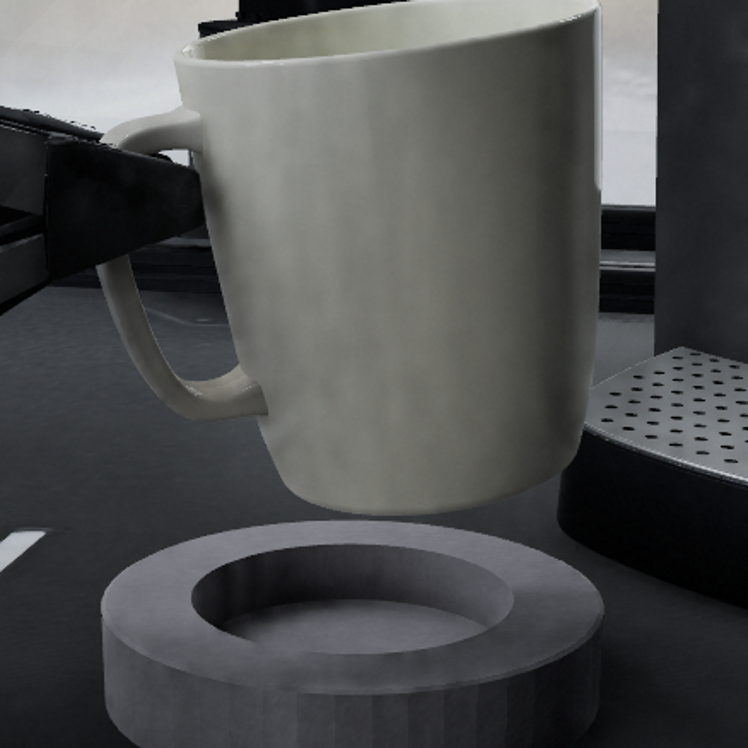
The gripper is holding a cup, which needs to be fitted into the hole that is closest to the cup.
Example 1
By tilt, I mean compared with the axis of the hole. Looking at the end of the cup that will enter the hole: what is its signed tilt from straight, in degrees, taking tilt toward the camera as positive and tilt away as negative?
-3°

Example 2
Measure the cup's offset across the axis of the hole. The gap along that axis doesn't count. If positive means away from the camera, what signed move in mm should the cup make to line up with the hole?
+14.0 mm

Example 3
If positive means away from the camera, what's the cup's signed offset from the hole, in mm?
-14.0 mm

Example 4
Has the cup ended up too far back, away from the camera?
No

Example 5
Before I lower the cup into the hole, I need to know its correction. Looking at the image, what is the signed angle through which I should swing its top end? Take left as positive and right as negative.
-7°

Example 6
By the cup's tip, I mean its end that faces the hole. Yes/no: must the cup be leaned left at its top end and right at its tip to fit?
no

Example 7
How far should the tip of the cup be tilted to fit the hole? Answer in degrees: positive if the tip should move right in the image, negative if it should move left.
-7°

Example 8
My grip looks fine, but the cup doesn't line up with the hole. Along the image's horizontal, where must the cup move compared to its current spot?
To the left of it.
